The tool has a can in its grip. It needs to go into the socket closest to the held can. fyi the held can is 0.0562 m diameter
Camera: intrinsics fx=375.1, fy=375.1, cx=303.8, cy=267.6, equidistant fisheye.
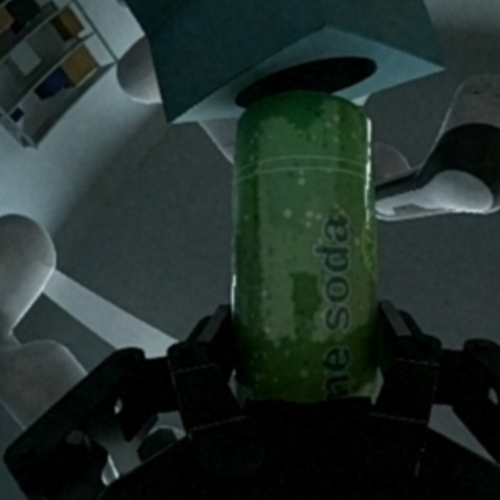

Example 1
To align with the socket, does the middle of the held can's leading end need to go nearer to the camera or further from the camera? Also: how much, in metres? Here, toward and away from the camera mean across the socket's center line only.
Unclear from this view: probably between 0.0120 m nearer and 0.0000 m. A closer look or another angle would help.
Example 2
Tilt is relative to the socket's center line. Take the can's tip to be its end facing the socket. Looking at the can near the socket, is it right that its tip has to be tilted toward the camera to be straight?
Yes
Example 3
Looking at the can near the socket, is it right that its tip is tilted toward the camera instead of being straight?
No
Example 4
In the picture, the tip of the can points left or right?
right
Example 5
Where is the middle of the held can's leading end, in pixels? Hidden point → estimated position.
(302, 117)
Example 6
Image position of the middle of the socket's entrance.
(306, 85)
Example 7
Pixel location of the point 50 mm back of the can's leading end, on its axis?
(304, 233)
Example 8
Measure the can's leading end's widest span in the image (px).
118 px
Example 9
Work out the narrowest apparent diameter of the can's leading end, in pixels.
51 px
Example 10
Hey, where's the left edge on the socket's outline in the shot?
(236, 105)
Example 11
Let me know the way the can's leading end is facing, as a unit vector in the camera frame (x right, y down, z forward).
[-0.01, -1.00, 0.05]
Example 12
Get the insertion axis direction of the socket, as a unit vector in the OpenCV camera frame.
[-0.26, -0.94, -0.21]
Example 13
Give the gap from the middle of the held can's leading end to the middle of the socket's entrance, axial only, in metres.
0.0124 m
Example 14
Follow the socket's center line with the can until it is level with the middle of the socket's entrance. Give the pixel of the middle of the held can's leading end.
(295, 90)
